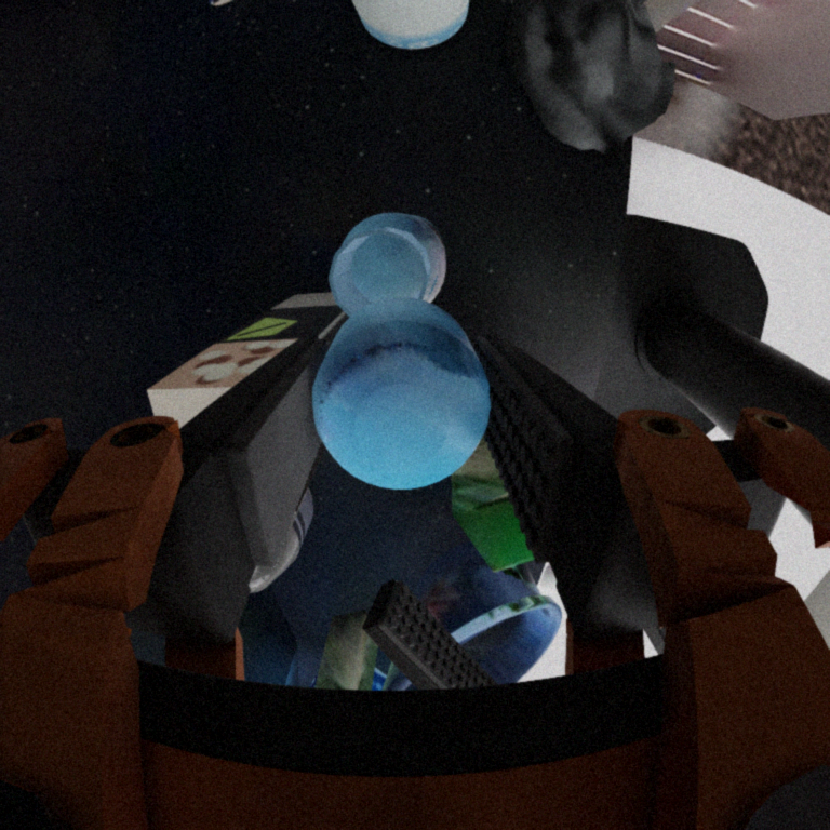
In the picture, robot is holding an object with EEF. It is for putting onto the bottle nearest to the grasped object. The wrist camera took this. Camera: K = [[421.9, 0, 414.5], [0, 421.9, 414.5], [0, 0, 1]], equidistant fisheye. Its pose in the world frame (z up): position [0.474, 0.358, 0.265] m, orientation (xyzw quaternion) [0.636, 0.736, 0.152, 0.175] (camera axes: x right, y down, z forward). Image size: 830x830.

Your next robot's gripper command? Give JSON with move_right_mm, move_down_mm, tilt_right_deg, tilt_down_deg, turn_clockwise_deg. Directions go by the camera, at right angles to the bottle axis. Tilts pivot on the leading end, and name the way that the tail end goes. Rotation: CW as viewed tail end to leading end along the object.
{"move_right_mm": -10.6, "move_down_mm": -19.3, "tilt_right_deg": -5, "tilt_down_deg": 0, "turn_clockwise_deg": 0}

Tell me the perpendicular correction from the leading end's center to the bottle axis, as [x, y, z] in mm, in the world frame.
[-17.7, -13.0, 0.0]

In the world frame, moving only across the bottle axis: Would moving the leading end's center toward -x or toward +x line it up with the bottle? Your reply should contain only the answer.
-x
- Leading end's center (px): [401, 369]
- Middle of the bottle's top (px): [377, 279]
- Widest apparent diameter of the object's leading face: 145 px
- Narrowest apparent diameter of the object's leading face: 136 px
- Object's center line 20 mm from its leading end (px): [401, 400]
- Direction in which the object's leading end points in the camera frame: [-0.03, -0.44, 0.90]
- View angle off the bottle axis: 12°

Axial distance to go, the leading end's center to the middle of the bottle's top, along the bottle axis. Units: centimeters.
Can't tell exactly from nearly end-on: probably 2.40 to 3.90 cm. A look from the side would help.
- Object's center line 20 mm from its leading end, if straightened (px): [392, 401]
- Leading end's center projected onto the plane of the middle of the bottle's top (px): [410, 336]
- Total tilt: 5°
